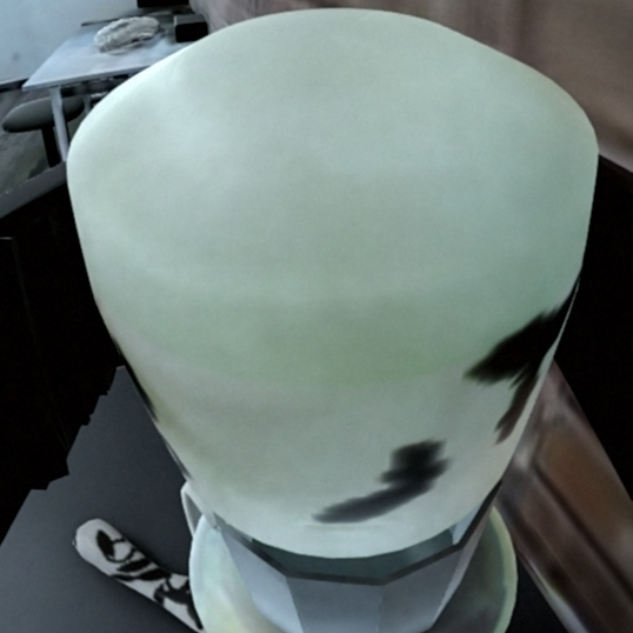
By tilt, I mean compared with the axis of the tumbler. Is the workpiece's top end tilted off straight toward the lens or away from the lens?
Toward the lens, 8 degrees.
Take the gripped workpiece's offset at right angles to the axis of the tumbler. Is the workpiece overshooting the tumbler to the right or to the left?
left
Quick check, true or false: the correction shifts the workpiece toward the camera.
True
